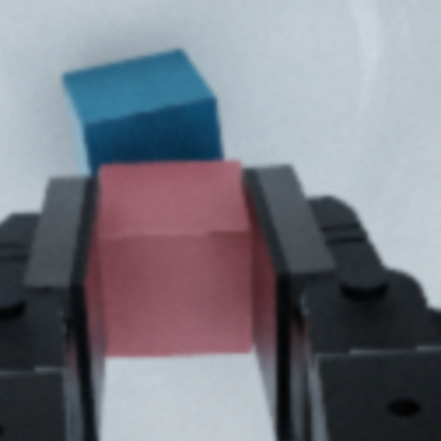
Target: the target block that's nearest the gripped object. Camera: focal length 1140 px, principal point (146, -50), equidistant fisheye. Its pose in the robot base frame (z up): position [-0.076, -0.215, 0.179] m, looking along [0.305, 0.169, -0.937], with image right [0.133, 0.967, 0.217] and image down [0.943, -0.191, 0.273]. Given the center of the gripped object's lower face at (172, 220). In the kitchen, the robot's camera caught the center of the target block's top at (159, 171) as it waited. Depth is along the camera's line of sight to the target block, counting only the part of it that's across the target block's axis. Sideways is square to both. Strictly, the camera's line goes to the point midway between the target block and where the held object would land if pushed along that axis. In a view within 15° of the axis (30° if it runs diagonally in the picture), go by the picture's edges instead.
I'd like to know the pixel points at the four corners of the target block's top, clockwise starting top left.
(80, 124), (217, 94), (232, 214), (102, 244)
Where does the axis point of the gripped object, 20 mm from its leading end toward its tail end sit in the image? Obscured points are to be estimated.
(176, 296)
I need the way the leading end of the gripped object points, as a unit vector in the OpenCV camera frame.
[-0.01, -0.29, 0.96]
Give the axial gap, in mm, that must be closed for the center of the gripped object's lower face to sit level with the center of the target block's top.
4 mm
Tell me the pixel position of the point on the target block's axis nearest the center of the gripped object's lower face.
(165, 184)
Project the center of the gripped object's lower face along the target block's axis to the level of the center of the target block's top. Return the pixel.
(166, 207)
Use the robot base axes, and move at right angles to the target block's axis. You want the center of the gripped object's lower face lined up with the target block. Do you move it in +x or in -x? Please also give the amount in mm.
-x, 6 mm
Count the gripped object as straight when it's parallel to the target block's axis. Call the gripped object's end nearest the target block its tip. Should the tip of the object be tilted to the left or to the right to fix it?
The tip should be tilted to the left.
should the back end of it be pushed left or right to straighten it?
right
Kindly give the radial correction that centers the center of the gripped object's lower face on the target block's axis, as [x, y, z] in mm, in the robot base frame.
[-6.3, -0.3, 0.0]
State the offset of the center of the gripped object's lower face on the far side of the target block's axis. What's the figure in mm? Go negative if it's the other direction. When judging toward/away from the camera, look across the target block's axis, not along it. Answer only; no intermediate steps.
6
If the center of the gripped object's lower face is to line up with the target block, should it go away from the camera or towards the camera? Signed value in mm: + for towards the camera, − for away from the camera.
6
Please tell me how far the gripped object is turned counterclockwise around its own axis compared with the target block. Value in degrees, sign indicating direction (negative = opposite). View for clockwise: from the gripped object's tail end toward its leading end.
-5.7
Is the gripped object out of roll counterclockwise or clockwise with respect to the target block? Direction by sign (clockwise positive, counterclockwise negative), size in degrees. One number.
5.7
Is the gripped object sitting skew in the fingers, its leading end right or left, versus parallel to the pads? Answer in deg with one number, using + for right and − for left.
0.6
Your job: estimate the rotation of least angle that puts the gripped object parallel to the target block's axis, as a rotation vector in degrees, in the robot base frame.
[-12, 1, 0]
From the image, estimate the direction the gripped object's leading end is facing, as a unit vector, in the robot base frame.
[0.02, 0.21, -0.98]
